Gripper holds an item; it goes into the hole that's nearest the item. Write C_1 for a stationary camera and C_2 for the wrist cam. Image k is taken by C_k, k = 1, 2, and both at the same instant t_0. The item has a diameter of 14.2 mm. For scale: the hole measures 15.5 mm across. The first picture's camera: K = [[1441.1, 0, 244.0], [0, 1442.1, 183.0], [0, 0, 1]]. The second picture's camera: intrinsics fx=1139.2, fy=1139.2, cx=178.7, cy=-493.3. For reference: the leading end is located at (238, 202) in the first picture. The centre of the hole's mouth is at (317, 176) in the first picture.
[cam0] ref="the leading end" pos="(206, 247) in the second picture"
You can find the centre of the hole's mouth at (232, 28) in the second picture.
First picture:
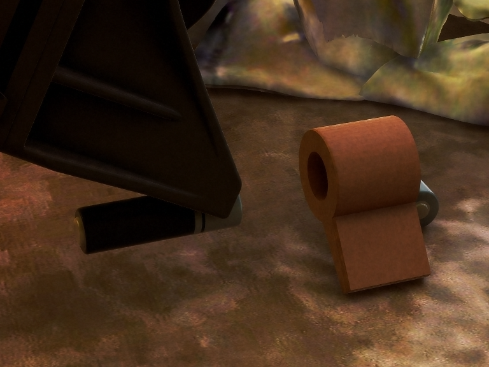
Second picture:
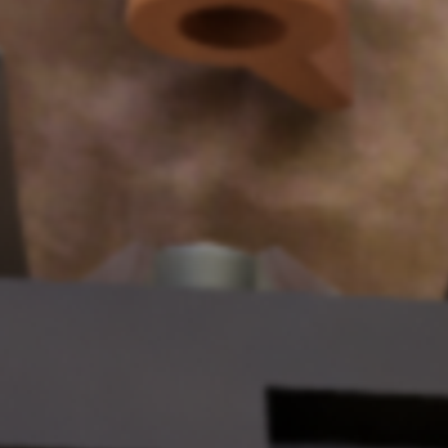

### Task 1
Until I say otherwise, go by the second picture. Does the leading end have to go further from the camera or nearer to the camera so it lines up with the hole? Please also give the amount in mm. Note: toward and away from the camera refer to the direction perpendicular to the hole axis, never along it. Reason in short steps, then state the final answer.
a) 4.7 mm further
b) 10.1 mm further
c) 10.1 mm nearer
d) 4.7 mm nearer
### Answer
The second picture: leading end at (206, 247), hole at (232, 28)
The first picture: leading end at (238, 202), hole at (317, 176)
Let g be the gap along the axis, d the offset away from the second picture's camera, and s the offset to the right in the second picture
s ≈ -2.9 mm
In the second picture it looks 25.4 mm out along the axis: 0.94 g + 0.35 d = 25.4
In the first picture it looks 3.6 mm across the axis (down is positive): 0.95 d + 0.31 s = 3.6
Solving: g = 25.3 mm, d = 4.7 mm
Answer: d
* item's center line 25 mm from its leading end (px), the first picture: (160, 216)
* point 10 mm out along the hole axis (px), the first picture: (287, 181)
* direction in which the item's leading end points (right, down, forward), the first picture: [0.93, -0.17, 0.31]
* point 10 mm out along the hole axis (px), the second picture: (231, 105)
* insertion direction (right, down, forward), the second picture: [0.05, -0.71, 0.71]
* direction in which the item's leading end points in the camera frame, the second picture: [0.06, -0.71, 0.70]
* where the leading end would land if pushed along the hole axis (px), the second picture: (211, 40)
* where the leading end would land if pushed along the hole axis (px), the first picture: (314, 188)

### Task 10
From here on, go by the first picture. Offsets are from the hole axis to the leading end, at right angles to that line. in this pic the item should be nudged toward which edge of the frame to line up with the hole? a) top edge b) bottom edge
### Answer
a

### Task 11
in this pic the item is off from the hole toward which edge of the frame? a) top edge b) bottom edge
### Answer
b
